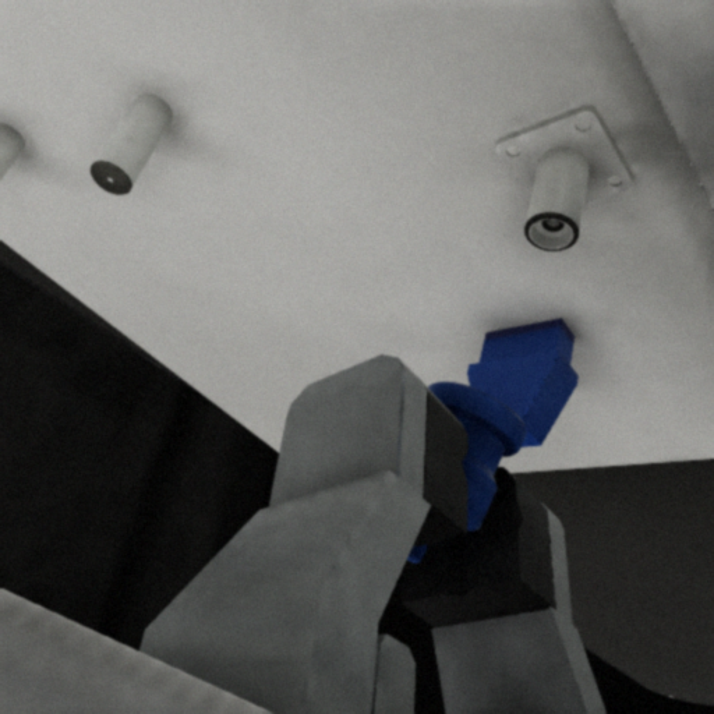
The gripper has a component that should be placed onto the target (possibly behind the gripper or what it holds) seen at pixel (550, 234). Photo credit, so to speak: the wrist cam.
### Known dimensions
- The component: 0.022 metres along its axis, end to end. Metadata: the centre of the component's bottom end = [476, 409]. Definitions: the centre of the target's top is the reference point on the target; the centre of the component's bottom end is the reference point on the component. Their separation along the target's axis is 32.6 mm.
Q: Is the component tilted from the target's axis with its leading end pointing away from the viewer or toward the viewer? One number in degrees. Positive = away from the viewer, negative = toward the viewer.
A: -9
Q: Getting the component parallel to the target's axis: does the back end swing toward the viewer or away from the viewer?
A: Toward
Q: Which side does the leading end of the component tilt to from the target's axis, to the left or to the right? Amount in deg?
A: Right, 12°
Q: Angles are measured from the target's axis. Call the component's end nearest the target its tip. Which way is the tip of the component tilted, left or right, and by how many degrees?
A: Right, 12 degrees
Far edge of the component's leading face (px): [475, 428]
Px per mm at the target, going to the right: 6.6
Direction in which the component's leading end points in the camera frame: [0.45, -0.83, 0.34]
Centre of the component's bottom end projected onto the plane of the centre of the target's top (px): [515, 236]
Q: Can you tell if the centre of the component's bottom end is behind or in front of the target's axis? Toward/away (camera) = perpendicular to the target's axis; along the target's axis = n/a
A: Behind
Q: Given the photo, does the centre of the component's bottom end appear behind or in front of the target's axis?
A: Behind
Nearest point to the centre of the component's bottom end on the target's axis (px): [517, 410]
